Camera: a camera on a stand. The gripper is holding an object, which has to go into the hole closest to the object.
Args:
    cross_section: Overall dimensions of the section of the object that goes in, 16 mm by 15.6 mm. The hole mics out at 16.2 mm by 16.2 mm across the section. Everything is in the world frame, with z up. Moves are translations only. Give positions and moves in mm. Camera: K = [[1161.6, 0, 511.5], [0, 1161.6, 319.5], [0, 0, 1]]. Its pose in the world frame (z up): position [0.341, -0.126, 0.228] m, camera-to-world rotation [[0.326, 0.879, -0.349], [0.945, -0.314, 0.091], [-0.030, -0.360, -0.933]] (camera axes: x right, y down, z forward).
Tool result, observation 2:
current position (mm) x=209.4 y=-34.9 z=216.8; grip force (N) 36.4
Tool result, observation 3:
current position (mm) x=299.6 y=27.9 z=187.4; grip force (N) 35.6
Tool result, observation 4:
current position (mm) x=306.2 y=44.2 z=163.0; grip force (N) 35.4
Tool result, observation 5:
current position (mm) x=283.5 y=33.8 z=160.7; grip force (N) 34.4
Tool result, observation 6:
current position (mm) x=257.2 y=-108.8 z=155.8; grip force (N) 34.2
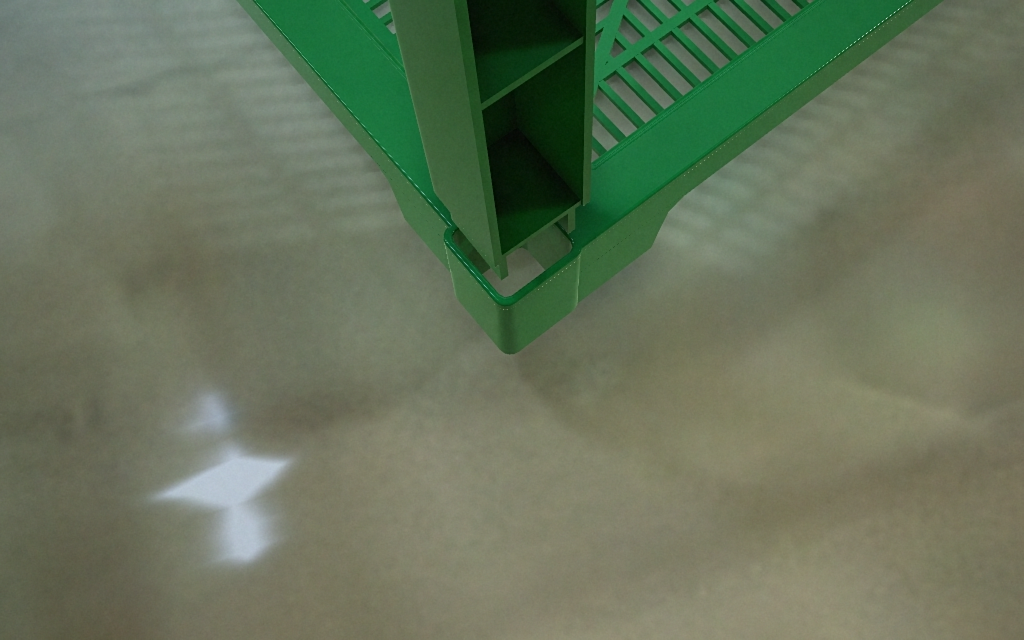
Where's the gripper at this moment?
x=257.2 y=-108.8 z=155.8
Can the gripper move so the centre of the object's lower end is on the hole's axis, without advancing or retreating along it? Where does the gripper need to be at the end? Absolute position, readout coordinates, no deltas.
x=257.5 y=-108.9 z=155.8
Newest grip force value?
34.2 N
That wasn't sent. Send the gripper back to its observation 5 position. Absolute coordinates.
x=283.5 y=33.8 z=160.7
